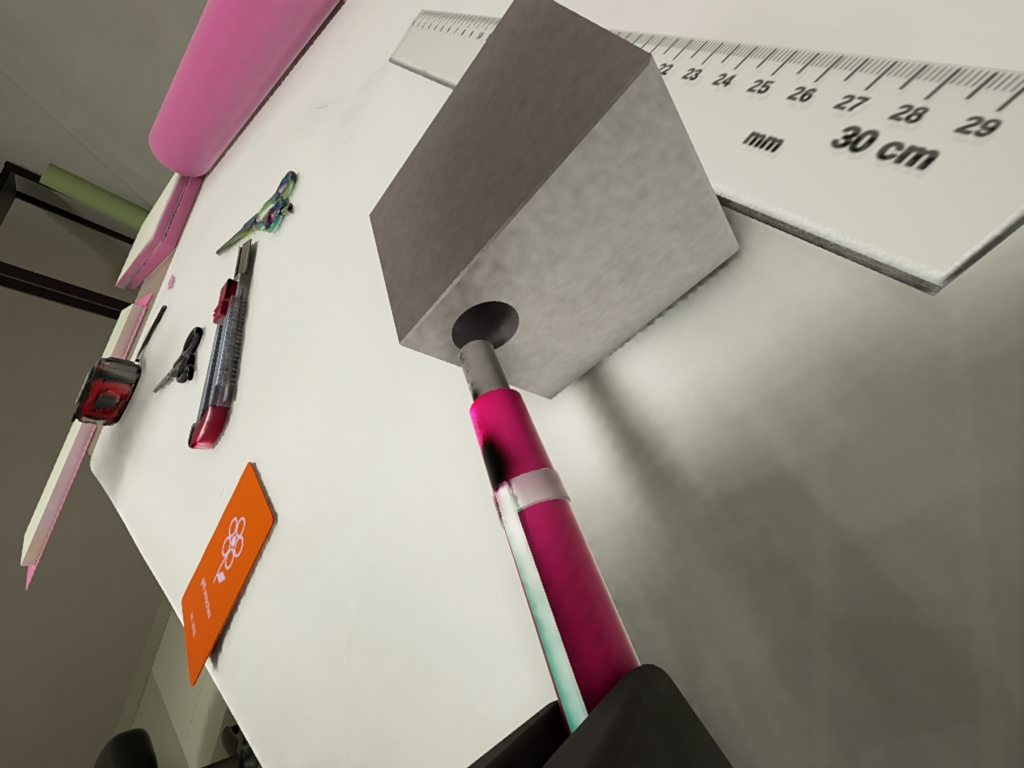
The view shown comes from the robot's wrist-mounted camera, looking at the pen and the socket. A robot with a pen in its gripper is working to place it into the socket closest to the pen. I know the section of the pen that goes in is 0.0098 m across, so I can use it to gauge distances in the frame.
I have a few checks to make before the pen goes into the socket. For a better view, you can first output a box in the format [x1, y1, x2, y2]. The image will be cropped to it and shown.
[340, 260, 600, 520]
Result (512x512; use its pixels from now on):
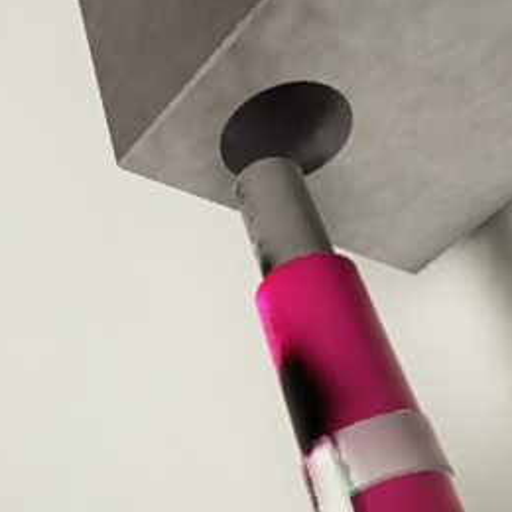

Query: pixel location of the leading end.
[266, 179]

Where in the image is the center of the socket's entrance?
[287, 135]

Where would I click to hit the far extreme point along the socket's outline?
[303, 177]

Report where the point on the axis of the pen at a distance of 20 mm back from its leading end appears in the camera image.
[330, 349]

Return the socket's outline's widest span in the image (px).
139

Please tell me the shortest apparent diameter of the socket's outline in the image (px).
95

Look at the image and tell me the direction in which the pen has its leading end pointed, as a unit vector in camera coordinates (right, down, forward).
[-0.32, -0.75, 0.58]

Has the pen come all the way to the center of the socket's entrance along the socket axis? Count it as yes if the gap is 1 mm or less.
Yes

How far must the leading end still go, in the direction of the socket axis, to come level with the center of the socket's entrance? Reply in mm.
0.2 mm

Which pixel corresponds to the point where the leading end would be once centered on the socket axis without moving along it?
[288, 136]

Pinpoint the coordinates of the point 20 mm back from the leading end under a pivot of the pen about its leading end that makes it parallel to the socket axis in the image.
[332, 352]

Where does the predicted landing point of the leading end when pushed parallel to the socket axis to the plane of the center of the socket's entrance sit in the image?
[266, 178]

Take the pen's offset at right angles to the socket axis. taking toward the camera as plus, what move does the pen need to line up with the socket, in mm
+4.5 mm

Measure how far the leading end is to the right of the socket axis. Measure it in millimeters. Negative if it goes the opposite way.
-3.4

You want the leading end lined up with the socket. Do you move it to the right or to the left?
Right

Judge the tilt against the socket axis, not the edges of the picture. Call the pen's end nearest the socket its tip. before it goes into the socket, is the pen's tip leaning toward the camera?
no
